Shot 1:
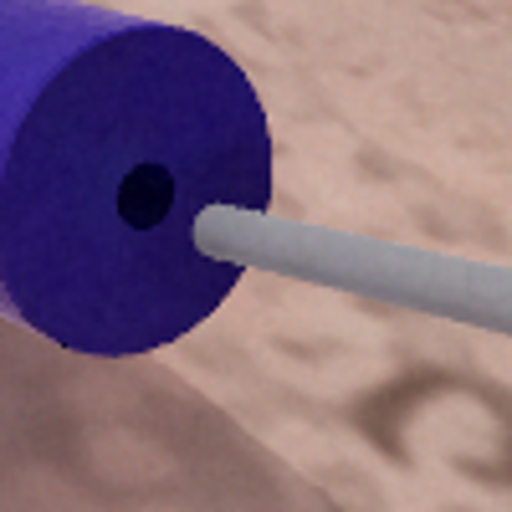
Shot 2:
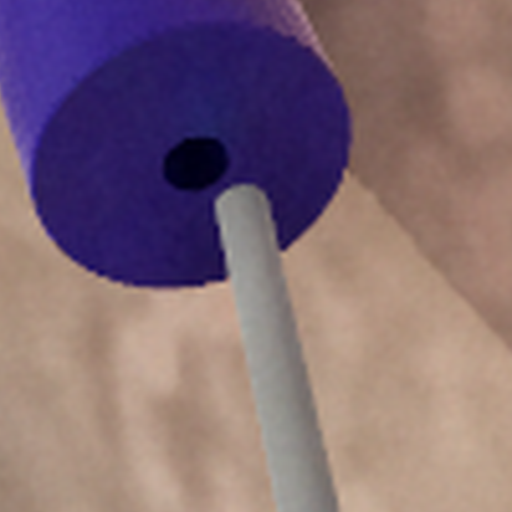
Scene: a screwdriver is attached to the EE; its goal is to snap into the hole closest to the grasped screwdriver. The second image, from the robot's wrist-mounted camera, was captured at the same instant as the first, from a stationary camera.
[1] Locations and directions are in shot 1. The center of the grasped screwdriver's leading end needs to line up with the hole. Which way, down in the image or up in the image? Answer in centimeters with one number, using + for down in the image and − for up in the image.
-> -0.1

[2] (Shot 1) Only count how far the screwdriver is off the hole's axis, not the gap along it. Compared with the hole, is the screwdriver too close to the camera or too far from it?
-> Too far

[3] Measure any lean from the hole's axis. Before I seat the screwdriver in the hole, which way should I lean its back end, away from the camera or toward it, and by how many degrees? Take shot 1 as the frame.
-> Away from the camera, by 6 degrees.

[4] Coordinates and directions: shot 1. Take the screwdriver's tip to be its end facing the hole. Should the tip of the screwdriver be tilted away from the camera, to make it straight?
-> No

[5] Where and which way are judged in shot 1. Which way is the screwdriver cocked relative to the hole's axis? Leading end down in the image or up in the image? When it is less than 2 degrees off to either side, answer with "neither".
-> down

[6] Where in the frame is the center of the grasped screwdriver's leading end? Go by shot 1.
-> (215,230)

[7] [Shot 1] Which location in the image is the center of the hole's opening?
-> (146,196)

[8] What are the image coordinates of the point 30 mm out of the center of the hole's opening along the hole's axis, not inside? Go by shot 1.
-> (361,276)

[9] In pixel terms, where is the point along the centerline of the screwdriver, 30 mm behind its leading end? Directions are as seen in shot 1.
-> (429,282)

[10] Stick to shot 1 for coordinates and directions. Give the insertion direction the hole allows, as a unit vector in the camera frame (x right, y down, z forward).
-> [-0.74, -0.27, 0.62]

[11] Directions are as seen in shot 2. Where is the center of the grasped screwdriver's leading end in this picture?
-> (242,206)

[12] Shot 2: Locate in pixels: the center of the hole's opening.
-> (196,164)

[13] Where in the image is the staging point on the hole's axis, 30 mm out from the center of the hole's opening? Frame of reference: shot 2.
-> (275,358)

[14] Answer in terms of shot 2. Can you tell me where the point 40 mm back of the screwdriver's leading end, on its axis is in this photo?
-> (304,490)

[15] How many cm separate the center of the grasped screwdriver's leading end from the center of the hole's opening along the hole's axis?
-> 0.8 cm

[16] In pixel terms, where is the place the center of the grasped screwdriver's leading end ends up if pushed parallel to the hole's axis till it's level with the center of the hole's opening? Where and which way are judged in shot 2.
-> (221,157)

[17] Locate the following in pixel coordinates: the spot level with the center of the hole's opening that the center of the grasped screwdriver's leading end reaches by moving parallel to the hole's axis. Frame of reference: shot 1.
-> (162,210)
